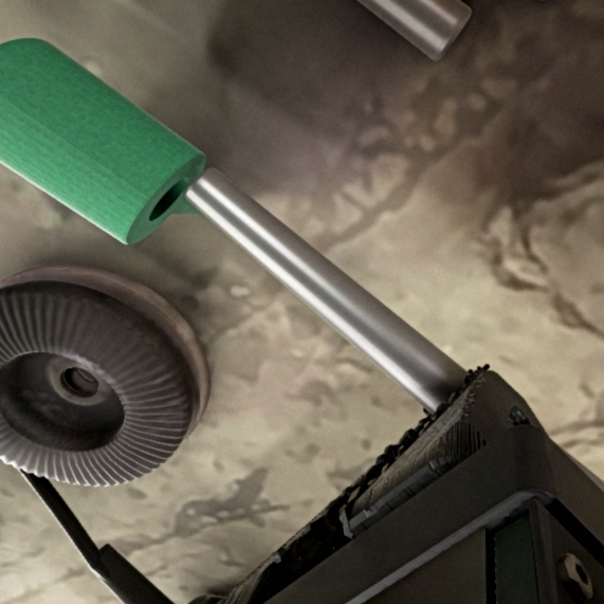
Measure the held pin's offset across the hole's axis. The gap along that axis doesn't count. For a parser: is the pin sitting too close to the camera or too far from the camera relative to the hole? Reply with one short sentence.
It is too close to the camera.
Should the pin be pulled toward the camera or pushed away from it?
pushed
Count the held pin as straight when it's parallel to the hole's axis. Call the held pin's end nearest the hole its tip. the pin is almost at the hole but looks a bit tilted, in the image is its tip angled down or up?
its tip is angled up.
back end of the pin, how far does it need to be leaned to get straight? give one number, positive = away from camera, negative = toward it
+2.0°
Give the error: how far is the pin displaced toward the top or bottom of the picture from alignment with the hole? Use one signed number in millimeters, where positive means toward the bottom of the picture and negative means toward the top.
-7.8 mm
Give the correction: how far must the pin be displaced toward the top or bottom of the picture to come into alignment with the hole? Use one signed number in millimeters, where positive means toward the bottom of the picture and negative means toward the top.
+7.8 mm
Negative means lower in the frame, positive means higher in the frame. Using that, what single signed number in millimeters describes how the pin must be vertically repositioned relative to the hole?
-7.8 mm
